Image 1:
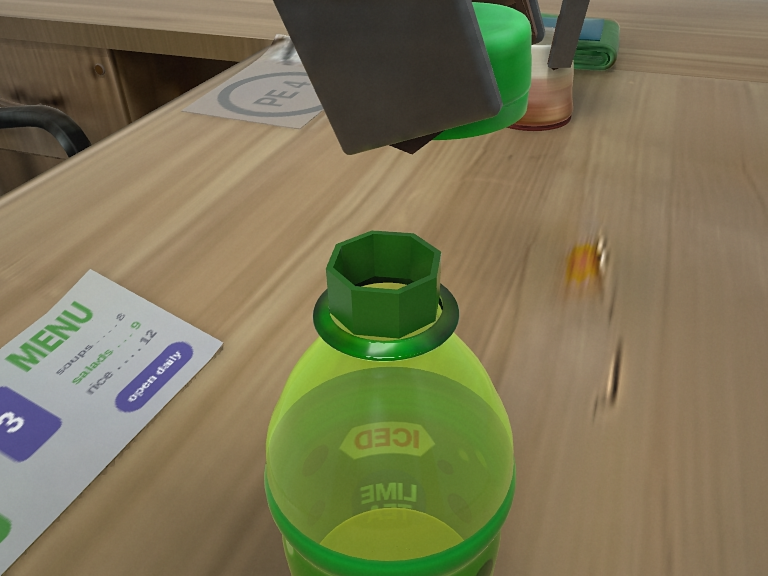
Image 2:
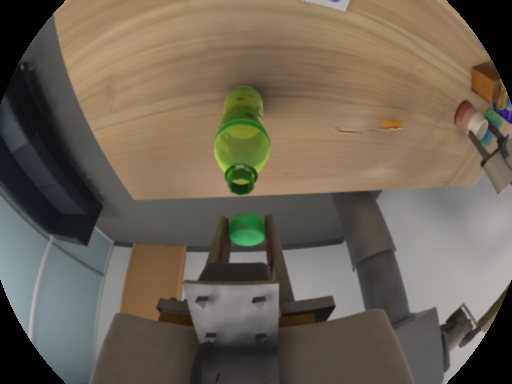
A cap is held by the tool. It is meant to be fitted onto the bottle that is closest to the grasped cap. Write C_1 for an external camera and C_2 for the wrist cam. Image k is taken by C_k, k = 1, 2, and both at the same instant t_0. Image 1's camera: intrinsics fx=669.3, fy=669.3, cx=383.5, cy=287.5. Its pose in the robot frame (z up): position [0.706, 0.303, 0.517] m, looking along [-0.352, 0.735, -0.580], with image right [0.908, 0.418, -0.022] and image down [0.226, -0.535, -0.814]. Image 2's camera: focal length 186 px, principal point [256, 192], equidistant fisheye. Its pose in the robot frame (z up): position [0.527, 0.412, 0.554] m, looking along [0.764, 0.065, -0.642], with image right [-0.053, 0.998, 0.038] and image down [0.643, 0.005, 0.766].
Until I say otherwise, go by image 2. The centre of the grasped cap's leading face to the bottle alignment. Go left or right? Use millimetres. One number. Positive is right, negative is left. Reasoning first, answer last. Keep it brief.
Leading end at [247, 223], bottle at [240, 186]
Gap along the axis ≈ 32.1 mm
Pushed straight on, it lands at [246, 194]
Its miss has a component of 5.9 px right
Scale that way ≈ 1.06 px/mm
Offset = 5.9 / 1.06 = 5.6 mm
So: -5.6

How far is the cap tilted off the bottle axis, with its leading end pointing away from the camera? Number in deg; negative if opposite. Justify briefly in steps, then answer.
If it were straight, the cap would be seen about 60° from end-on
It's seen about 56° from end-on
Its tail end leans 60 - 56 = 4° toward the camera, so its leading end points away from the camera
So: 4

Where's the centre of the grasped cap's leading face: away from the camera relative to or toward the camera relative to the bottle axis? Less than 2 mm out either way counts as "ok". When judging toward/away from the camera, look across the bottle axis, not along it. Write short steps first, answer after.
Image 2: leading end at [247, 223], bottle at [240, 186]
Image 1: leading end at [445, 108], bottle at [384, 259]
Let g be the gap along the axis, d the offset away from image 2's camera, and s the offset to the right in image 2
s ≈ 5.6 mm
In image 2 it looks 30.9 mm out along the axis: 0.75 g + 0.66 d - 0.01 s = 30.9
In image 1 it looks 27.2 mm out along the axis: 0.84 g - 0.23 d + 0.49 s = 27.2
Solving: g = 32.0 mm, d = 10.5 mm
So: Away
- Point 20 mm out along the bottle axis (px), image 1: [382, 172]
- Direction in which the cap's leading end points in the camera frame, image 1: [0.08, 0.82, 0.57]
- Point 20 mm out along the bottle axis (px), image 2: [240, 204]
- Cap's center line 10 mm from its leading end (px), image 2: [247, 233]
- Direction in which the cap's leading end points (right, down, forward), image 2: [-0.02, -0.73, 0.69]
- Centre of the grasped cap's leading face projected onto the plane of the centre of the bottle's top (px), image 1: [441, 256]

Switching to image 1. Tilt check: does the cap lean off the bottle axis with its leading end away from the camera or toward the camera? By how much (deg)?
0°
